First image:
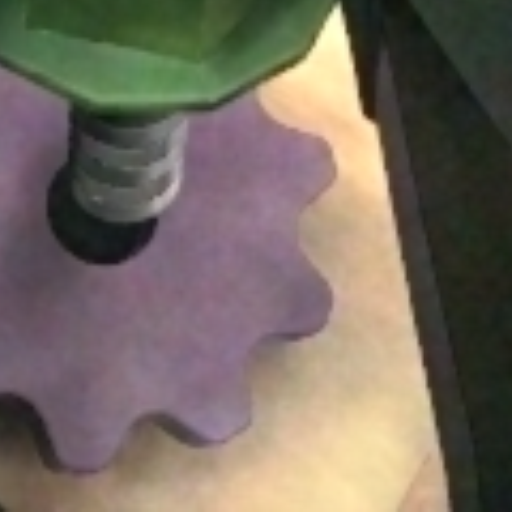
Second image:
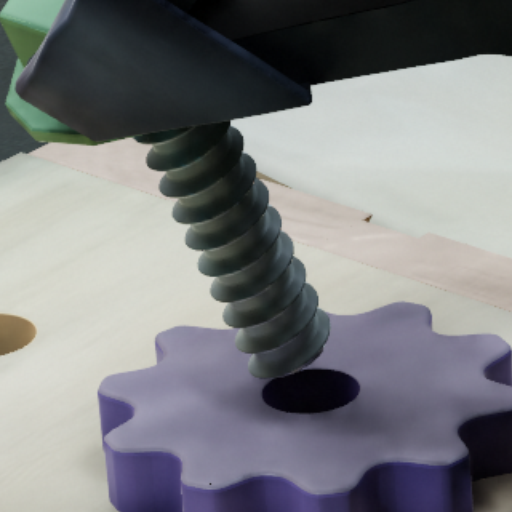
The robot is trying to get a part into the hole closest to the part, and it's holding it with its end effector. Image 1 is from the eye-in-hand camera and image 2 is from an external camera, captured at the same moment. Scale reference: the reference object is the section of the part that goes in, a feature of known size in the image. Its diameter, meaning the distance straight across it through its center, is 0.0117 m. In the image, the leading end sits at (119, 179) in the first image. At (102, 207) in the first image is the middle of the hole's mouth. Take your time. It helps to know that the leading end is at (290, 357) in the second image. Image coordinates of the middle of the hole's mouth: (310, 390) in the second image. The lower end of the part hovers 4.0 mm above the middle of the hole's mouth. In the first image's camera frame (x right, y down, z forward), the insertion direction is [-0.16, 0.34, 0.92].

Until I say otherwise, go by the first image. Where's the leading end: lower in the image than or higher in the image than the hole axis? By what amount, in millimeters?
higher, 2.3 mm

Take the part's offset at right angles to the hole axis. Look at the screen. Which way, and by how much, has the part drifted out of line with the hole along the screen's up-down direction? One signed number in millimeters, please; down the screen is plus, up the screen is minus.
-2.3 mm

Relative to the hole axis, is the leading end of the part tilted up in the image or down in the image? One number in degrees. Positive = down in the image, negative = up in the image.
17

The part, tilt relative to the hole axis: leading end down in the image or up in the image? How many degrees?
down, 17°

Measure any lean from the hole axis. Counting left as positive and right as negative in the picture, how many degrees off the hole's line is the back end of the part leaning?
9°

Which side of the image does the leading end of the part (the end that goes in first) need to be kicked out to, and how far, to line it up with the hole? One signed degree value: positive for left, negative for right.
9°
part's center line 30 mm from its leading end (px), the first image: (130, 28)
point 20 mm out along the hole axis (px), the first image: (145, 173)
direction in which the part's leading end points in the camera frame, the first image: [0.01, 0.60, 0.80]
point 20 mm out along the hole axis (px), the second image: (299, 242)
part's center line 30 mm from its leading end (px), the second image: (197, 164)
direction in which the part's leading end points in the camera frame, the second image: [0.35, 0.77, 0.54]
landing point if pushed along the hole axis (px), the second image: (293, 387)
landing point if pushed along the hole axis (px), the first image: (111, 185)
